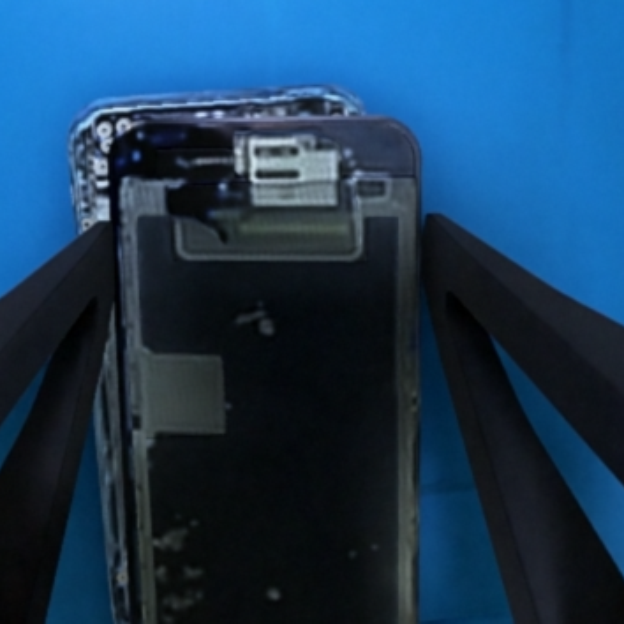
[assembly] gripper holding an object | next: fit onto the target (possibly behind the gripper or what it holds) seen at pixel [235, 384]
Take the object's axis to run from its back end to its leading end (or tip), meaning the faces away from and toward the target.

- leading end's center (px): [266, 421]
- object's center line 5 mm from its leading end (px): [266, 440]
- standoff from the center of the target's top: 7.6 mm
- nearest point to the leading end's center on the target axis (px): [237, 409]
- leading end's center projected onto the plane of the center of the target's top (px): [262, 395]
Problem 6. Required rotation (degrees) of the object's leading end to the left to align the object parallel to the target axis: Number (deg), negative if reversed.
8
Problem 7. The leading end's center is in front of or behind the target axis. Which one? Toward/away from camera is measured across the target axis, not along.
behind
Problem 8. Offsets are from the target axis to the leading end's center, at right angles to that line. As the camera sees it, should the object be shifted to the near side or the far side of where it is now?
the near side
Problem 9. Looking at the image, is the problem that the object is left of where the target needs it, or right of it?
It's right of it.
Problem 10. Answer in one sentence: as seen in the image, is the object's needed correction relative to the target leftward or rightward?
Its needed correction is leftward.
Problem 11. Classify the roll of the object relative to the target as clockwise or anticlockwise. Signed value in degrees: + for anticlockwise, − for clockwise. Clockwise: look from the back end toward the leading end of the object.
-1
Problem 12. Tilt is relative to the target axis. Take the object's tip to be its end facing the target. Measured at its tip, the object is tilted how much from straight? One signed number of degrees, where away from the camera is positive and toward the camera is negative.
+2°
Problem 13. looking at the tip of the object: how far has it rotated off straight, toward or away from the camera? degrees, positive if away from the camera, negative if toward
+2°
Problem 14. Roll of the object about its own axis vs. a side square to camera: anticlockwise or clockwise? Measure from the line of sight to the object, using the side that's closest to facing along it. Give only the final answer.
anticlockwise
